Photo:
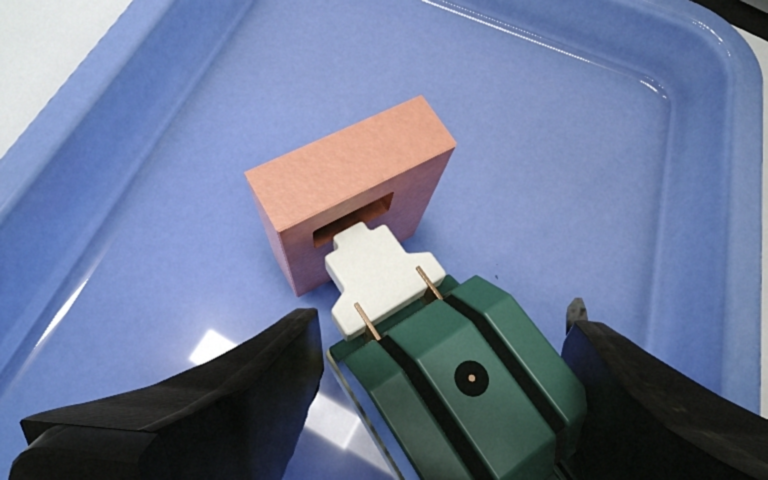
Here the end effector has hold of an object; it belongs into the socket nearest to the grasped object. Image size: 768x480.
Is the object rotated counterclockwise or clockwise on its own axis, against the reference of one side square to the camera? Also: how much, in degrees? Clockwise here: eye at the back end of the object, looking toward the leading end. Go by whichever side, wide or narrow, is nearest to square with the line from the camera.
16° clockwise
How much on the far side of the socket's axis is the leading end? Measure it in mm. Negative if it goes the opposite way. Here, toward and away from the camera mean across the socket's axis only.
0.3
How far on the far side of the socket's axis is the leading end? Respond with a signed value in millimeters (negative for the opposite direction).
0.3
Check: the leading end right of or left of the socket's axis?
Left
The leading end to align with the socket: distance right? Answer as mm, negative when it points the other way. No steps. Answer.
3.6
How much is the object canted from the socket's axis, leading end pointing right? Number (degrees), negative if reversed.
-3
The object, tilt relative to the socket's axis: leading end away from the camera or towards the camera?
Away
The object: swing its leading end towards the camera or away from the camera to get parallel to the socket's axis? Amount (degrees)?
5° towards
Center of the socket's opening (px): (353, 220)
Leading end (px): (347, 234)
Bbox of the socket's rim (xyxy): [312, 190, 394, 248]
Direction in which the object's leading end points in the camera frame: [-0.55, -0.77, 0.32]
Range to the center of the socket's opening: 12.9 cm
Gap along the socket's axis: 2.5 mm
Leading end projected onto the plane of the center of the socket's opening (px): (342, 227)
